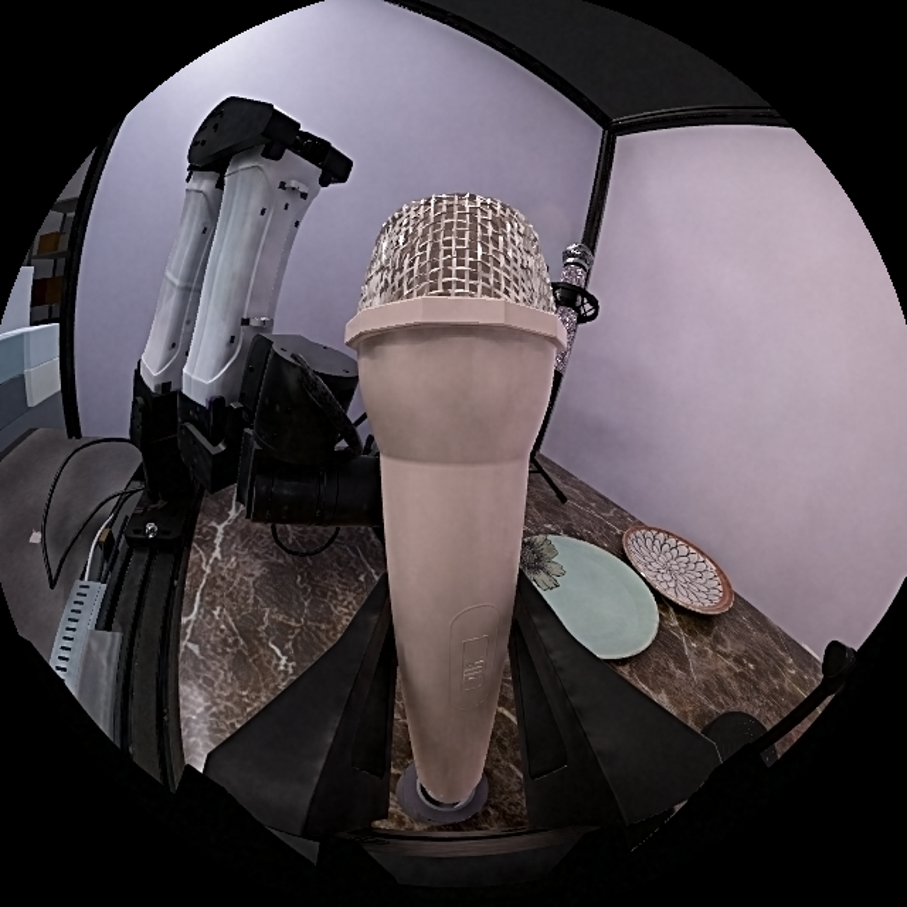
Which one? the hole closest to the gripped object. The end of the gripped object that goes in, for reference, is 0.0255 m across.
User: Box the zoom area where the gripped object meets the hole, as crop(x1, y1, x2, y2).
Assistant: crop(390, 660, 550, 820)
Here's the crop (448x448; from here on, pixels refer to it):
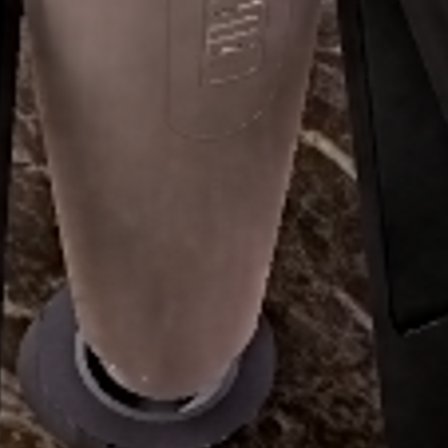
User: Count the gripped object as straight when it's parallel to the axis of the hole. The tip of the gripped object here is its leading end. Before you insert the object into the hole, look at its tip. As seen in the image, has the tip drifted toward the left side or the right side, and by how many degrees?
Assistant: The right side, 12 degrees
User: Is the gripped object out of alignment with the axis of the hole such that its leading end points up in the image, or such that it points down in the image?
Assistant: Down
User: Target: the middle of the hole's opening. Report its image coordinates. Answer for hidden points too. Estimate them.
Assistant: [158, 351]
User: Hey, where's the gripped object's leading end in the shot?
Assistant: [166, 347]
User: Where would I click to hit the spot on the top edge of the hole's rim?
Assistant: [159, 290]
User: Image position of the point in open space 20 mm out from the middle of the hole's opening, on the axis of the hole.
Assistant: [183, 336]
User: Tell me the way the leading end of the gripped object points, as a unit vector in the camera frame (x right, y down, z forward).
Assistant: [-0.01, 0.99, 0.16]
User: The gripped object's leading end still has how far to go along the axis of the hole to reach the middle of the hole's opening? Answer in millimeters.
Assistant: Can't tell exactly at this size: probably 0 to 19 mm. A closer look would settle it.
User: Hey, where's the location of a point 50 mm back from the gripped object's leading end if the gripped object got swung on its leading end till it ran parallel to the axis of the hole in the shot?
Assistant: [243, 298]
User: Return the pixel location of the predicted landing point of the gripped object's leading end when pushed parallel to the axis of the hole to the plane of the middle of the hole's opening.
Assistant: [158, 352]
